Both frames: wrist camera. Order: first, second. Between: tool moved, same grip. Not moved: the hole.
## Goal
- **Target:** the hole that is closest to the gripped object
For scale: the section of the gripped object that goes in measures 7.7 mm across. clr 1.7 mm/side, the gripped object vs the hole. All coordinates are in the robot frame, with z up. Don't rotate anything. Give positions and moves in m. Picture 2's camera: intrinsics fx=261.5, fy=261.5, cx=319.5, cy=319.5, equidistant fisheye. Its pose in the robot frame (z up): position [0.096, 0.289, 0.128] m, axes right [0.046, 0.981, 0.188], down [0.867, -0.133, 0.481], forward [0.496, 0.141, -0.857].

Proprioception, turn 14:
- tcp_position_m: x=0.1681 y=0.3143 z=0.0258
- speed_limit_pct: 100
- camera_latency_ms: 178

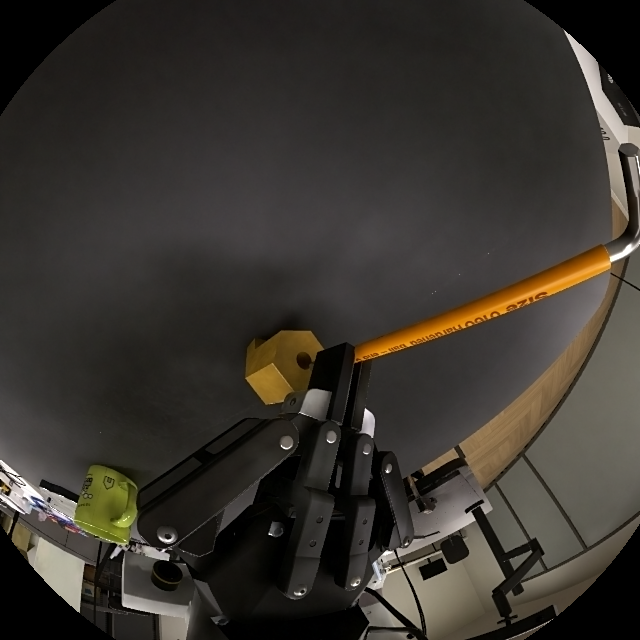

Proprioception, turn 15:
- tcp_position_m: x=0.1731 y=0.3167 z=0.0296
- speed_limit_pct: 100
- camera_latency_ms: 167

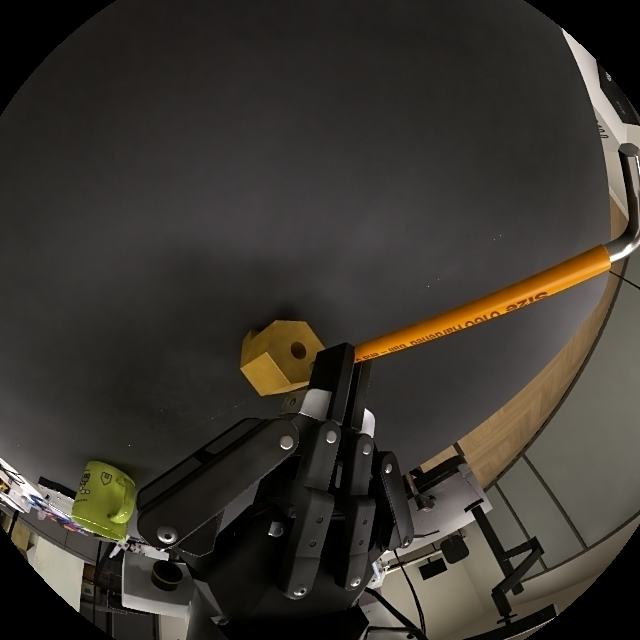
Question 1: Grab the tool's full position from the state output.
x=0.1731 y=0.3167 z=0.0296
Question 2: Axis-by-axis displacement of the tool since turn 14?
x=0.0050 y=0.0024 z=0.0038
